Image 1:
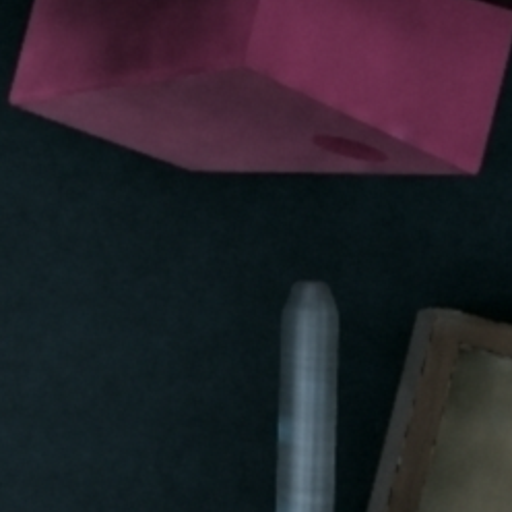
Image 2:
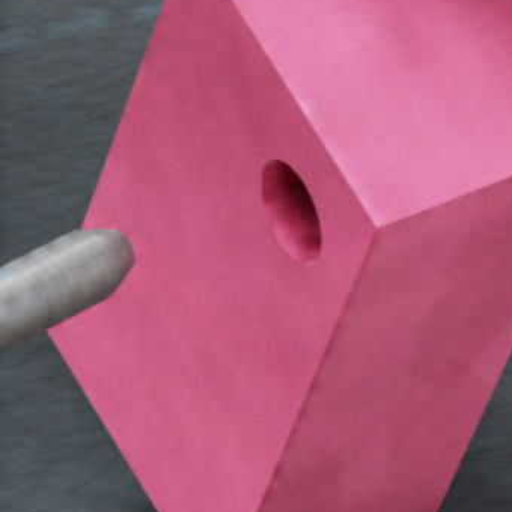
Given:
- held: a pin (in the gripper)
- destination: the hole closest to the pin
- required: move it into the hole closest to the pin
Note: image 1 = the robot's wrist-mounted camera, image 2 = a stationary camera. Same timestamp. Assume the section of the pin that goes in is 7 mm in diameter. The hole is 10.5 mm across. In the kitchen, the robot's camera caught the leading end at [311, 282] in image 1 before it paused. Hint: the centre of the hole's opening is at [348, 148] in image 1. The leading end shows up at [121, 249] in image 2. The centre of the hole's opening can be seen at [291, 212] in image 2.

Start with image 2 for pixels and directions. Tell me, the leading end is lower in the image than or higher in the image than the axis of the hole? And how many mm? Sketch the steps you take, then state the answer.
Leading end at [121, 249], hole at [291, 212]
Gap along the axis ≈ 17.8 mm
Pushed straight in, it lands at [285, 186]
Its miss has a component of 26.7 px toward the top of the picture
Scale that way ≈ 10.73 px/mm
Offset = 26.7 / 10.73 = 2.5 mm
Final answer: higher, 2.5 mm

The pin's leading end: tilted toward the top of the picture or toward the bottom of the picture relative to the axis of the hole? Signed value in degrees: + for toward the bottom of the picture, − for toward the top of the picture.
-5

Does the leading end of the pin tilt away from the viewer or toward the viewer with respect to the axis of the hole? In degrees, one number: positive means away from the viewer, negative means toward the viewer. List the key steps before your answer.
If it were straight, the pin would be seen about 66° from end-on
It's seen about 54° from end-on
Its rear end leans 66 - 54 = 12° toward the viewer, so its leading end points away from the viewer
Final answer: 12

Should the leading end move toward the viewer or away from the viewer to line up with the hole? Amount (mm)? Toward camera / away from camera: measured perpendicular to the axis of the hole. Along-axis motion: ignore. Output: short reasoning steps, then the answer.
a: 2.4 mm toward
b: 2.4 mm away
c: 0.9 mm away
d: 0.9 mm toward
Image 2: leading end at [121, 249], hole at [291, 212]
Image 1: leading end at [311, 282], hole at [348, 148]
Let g be the gap along the axis, d the offset away from image 2's camera, and s the offset downward in image 2
s ≈ -2.5 mm
In image 2 it looks 15.8 mm out along the axis: 0.9 g + 0.43 d = 15.8
In image 1 it looks -0.4 mm across the axis (right is positive): -0.88 d + 0.47 s = -0.4
Solving: g = 18.0 mm, d = -0.9 mm
Final answer: c
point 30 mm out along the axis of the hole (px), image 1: [290, 376]
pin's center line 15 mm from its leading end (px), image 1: [307, 402]
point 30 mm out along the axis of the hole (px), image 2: [13, 319]
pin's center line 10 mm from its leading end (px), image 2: [41, 289]
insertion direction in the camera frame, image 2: [0.80, -0.33, 0.50]
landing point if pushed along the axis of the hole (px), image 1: [346, 143]
